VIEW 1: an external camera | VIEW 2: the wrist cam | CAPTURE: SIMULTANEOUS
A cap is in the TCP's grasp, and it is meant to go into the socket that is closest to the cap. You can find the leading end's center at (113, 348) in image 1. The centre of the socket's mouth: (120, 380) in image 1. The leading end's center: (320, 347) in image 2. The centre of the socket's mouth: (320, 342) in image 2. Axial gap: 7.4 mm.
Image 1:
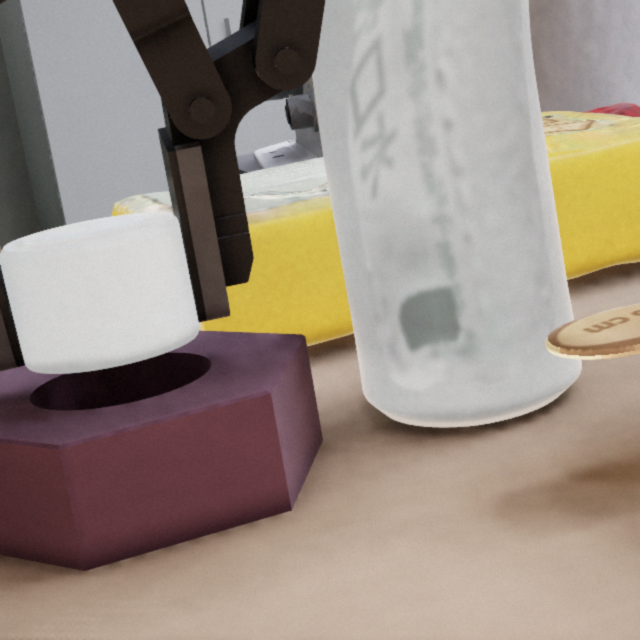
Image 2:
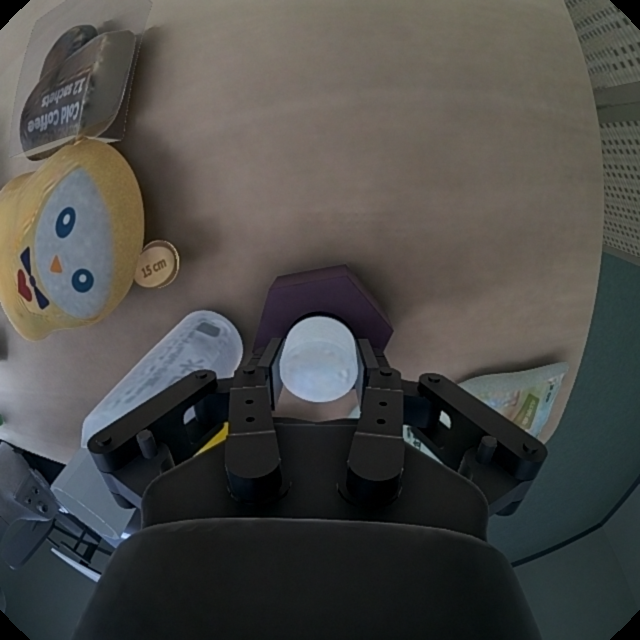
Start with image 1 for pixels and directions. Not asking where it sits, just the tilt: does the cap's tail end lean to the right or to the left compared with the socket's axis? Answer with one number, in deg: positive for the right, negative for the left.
0
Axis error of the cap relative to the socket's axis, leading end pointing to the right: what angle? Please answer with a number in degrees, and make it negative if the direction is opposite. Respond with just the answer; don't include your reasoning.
0
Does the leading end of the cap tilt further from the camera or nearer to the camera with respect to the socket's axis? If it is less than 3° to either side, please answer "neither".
neither
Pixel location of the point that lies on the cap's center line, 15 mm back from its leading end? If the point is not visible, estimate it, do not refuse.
(98, 278)
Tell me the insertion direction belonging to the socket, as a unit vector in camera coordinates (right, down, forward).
[0.16, 0.96, 0.23]
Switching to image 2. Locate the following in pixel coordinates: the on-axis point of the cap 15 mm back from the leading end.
(319, 362)
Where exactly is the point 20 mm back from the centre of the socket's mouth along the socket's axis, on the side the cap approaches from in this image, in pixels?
(318, 362)
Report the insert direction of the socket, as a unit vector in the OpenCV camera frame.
[0.05, -0.41, 0.91]
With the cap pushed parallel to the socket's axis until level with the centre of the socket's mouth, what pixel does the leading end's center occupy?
(321, 340)
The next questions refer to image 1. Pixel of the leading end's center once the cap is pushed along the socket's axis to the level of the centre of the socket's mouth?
(119, 382)
